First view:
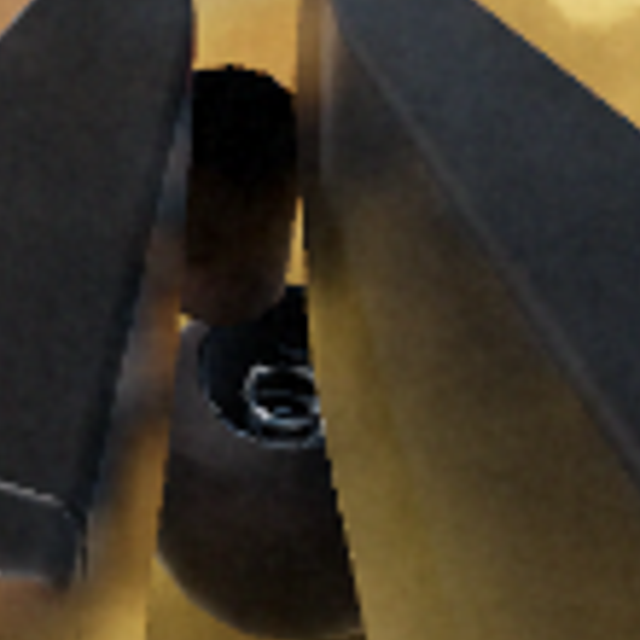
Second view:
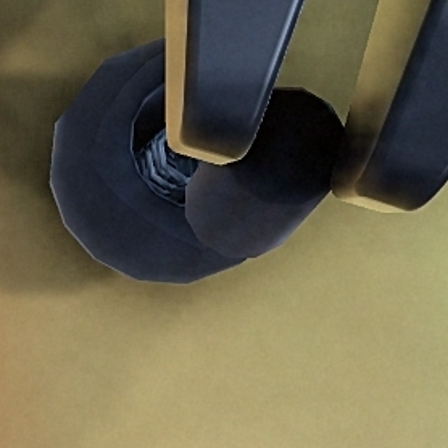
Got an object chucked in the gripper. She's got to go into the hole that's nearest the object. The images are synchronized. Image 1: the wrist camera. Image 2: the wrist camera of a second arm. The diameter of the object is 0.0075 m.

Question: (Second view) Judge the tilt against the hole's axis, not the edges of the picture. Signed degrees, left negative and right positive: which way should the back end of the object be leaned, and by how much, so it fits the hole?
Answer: +4°

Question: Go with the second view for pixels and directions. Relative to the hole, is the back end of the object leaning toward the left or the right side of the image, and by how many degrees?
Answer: Toward the left side, 4 degrees

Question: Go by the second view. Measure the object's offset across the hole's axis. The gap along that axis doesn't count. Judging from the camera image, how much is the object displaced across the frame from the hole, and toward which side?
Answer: 2 mm toward the right

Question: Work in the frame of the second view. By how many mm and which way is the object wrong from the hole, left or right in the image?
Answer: 2 mm right

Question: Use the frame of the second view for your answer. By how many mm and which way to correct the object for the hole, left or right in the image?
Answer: 2 mm left

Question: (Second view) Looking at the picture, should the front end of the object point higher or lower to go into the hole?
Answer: higher

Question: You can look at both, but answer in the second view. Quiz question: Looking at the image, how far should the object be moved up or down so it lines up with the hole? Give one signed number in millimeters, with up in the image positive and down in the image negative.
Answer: +5 mm
